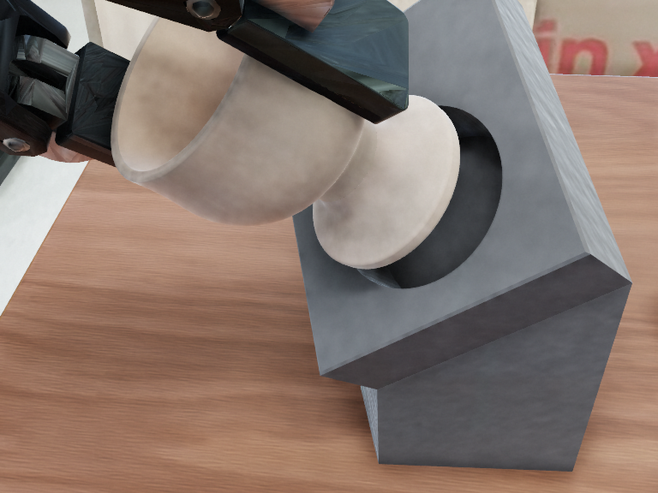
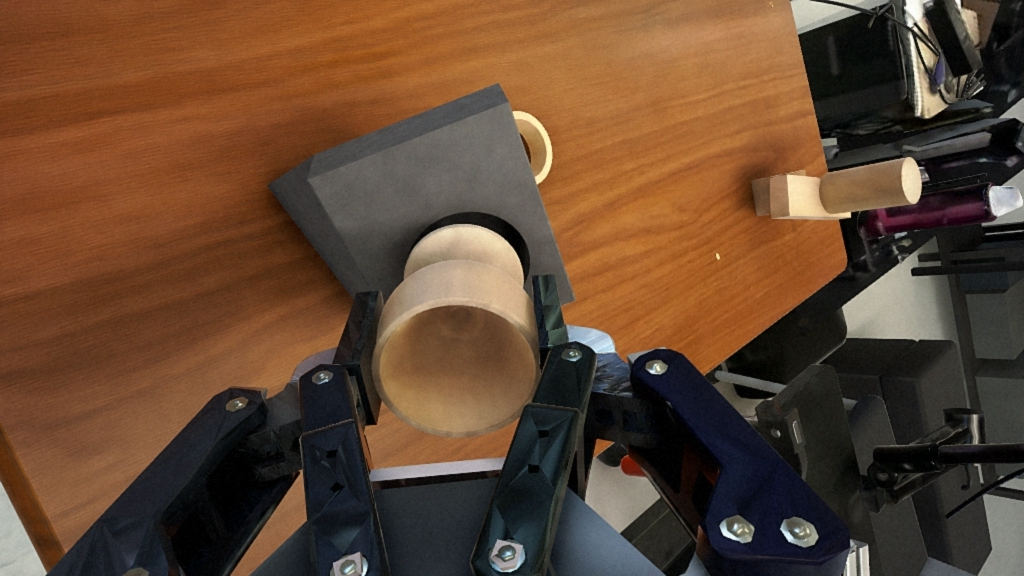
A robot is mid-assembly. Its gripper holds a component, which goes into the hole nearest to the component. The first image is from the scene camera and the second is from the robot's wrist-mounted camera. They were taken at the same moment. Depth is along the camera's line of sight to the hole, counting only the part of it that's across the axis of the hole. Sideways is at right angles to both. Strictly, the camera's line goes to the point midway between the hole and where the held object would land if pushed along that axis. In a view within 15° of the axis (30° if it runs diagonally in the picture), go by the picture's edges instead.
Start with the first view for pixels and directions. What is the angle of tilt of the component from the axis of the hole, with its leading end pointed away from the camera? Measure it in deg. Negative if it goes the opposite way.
-8.2
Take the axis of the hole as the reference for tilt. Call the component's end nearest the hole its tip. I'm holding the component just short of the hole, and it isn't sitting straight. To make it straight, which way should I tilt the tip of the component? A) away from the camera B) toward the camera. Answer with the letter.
A
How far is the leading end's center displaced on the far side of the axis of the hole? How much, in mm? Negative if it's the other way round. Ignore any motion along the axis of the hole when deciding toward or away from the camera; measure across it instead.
2.3
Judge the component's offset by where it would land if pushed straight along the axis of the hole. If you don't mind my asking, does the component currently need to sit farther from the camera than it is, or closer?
closer
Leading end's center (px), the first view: (388, 185)
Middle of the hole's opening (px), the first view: (414, 195)
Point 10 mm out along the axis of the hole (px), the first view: (389, 180)
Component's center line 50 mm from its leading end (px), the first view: (212, 83)
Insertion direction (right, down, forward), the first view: [0.63, 0.27, 0.73]
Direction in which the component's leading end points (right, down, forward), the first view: [0.71, 0.33, 0.62]
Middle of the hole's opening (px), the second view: (469, 267)
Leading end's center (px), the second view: (464, 276)
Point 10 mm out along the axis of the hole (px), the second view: (472, 282)
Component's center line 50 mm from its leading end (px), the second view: (459, 357)
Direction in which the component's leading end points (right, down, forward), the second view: [-0.04, -0.47, 0.88]
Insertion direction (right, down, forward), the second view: [-0.16, -0.53, 0.83]
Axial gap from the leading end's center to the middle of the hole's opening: 6.7 mm
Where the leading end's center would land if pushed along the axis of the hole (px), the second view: (462, 267)
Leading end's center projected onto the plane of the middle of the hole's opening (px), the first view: (405, 194)
